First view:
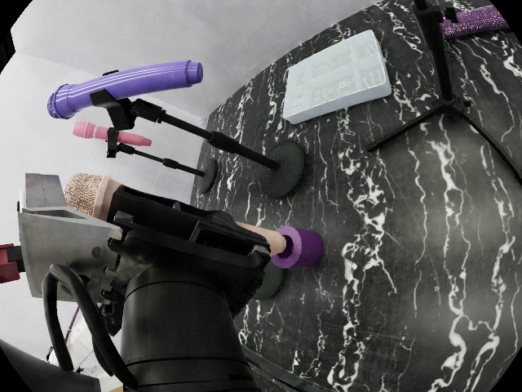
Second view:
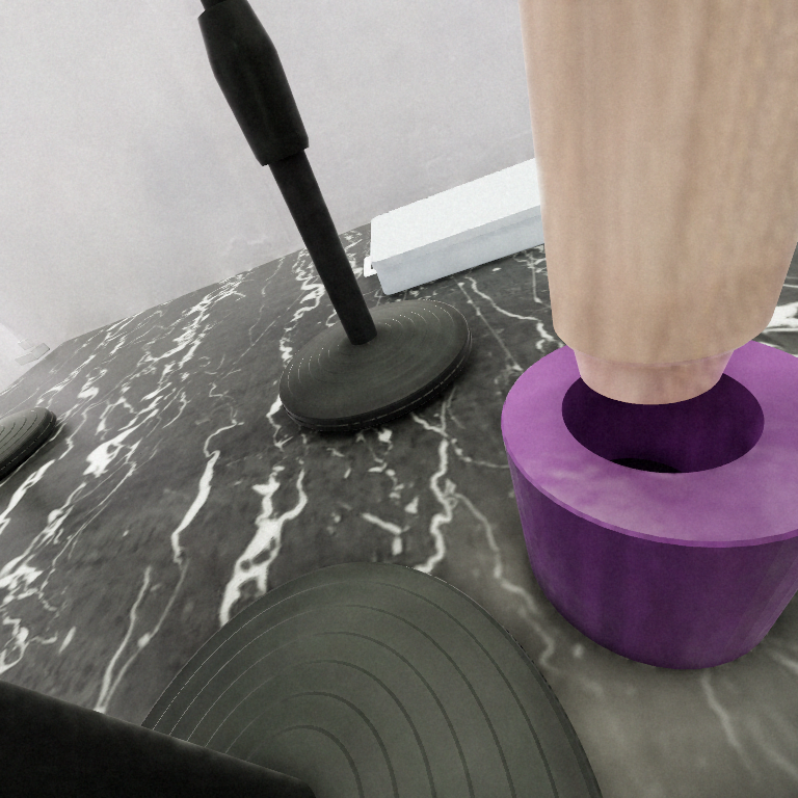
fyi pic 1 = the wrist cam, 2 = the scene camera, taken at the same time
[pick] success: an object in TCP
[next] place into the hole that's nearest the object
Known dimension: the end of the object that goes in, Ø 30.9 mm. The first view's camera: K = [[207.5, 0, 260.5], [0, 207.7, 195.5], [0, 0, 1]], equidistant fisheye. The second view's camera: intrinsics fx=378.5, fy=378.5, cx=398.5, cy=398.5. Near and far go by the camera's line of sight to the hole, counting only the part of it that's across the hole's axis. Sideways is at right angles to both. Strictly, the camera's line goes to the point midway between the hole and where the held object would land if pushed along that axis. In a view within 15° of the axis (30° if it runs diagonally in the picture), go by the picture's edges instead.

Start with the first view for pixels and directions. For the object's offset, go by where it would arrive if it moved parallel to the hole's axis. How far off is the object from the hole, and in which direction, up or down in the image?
2.7 mm up
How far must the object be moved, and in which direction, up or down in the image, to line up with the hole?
2.7 mm down
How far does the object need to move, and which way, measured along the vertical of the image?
2.7 mm toward the bottom
